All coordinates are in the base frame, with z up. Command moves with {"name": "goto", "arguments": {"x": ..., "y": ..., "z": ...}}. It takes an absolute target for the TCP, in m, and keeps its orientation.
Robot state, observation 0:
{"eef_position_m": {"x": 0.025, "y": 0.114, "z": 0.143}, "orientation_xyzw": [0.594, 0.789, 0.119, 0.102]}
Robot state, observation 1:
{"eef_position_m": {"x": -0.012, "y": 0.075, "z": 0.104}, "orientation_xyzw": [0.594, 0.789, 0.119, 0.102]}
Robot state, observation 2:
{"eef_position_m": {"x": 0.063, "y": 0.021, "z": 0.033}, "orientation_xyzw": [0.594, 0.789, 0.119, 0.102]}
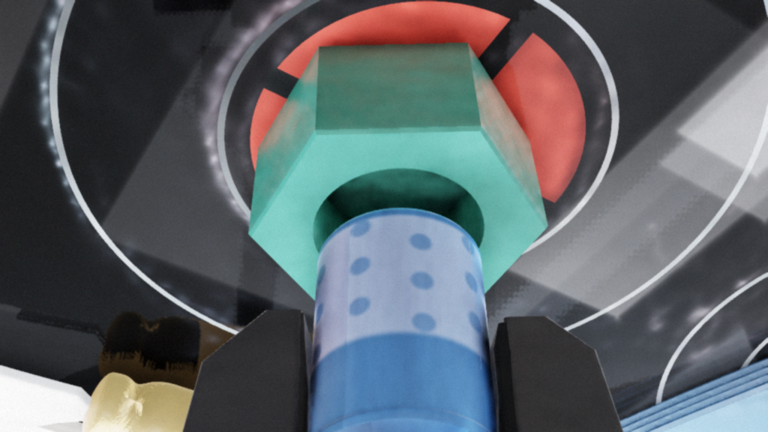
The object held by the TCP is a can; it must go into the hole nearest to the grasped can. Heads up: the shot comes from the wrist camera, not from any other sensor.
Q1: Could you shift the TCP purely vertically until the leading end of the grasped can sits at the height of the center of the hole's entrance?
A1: {"name": "goto", "arguments": {"x": 0.063, "y": 0.021, "z": 0.028}}
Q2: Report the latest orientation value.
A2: [0.594, 0.789, 0.119, 0.102]
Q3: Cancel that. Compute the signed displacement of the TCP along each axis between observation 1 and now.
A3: {"x": 0.075, "y": -0.054, "z": -0.071}
